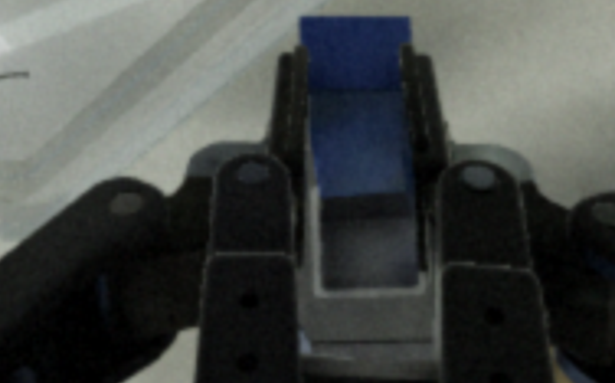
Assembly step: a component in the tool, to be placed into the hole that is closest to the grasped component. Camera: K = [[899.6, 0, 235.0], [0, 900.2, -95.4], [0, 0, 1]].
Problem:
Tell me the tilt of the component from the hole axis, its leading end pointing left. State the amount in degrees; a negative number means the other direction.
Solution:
-1
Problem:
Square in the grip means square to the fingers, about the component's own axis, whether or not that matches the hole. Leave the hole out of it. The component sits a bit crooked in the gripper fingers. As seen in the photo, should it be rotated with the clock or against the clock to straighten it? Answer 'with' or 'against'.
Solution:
with
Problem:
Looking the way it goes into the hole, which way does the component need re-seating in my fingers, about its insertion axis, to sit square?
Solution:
Clockwise
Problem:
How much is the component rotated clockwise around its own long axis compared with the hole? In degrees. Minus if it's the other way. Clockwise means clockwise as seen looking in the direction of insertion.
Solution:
-1
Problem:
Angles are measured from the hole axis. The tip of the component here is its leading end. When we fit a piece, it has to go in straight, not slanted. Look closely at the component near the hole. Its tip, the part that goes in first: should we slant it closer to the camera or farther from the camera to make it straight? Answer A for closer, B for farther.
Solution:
B
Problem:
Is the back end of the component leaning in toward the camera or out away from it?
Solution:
away
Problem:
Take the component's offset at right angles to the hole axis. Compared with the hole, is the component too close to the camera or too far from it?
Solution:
Too close
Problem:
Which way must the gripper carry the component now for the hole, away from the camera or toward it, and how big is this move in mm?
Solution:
Away from the camera, 5 mm.
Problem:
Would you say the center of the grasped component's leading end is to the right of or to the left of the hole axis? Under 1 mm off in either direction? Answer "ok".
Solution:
ok
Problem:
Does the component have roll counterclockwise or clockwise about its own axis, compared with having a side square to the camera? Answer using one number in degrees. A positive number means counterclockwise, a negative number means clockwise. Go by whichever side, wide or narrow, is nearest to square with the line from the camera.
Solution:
2
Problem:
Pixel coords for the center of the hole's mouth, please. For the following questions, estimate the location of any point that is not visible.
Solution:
(369, 237)
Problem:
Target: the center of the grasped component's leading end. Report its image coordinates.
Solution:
(363, 157)
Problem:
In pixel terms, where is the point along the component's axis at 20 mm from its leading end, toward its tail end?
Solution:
(358, 82)
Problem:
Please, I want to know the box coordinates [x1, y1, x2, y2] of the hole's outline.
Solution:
[317, 189, 419, 290]
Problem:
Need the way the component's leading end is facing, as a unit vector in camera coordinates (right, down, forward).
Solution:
[0.11, 0.89, 0.44]
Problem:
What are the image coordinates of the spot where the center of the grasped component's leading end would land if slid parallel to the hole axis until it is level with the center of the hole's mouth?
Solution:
(369, 256)
